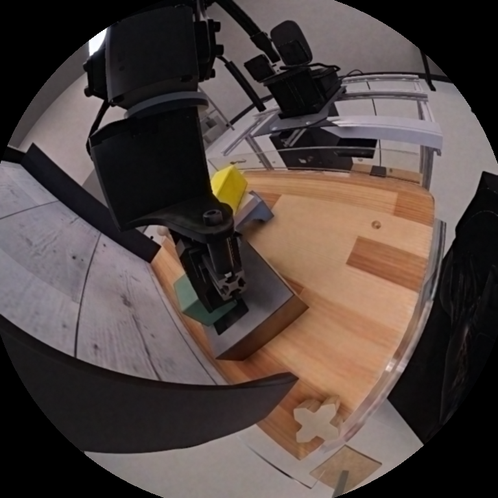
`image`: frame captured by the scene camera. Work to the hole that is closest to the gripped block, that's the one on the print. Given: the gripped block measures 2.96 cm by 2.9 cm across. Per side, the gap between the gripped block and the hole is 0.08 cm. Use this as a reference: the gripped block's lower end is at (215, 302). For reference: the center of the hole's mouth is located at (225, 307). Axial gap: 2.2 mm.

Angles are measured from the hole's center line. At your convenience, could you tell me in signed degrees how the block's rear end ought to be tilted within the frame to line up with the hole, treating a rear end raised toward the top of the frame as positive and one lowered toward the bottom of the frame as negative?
-7.6°
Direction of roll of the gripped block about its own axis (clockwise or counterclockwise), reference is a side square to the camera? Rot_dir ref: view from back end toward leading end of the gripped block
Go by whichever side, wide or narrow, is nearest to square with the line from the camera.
clockwise
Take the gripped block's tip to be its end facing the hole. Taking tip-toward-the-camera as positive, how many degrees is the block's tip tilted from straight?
-4.1 degrees
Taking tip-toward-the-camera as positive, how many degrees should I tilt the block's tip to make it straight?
4.1 degrees
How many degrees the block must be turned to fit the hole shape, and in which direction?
3.0° clockwise
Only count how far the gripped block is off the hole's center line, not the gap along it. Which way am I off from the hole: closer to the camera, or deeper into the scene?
Deeper into the scene.
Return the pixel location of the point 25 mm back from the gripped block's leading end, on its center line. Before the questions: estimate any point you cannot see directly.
(195, 287)
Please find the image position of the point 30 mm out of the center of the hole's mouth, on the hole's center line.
(195, 294)
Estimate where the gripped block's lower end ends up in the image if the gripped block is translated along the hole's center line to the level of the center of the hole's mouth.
(217, 303)
